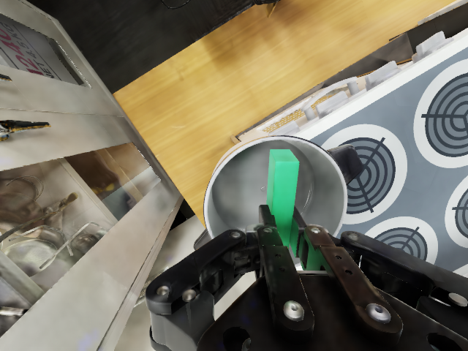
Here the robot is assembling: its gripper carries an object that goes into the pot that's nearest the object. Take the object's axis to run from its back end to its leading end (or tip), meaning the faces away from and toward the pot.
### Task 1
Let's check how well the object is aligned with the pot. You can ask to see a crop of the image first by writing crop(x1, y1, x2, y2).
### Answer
crop(150, 40, 440, 330)
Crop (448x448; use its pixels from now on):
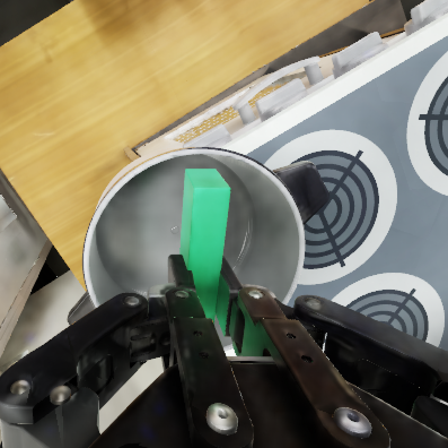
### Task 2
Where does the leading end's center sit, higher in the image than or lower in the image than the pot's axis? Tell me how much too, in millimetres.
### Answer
higher, 9.2 mm
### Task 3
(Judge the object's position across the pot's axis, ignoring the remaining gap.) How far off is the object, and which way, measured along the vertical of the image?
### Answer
9.2 mm toward the top
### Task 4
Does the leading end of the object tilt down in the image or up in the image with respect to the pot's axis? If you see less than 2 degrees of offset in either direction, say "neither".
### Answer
up
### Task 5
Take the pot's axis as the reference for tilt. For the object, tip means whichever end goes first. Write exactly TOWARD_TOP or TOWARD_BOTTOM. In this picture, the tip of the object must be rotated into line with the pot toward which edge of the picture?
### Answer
TOWARD_BOTTOM
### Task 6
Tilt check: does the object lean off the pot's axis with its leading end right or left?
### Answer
right
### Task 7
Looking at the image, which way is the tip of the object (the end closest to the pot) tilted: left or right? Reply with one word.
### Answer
right
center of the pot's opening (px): (197, 262)
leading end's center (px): (193, 252)
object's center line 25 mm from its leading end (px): (202, 279)
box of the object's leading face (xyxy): [174, 168, 216, 321]
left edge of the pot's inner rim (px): (88, 265)
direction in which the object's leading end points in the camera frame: [0.01, -0.38, 0.93]
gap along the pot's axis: 8.6 mm
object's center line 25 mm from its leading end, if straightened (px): (207, 272)
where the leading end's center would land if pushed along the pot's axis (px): (189, 246)
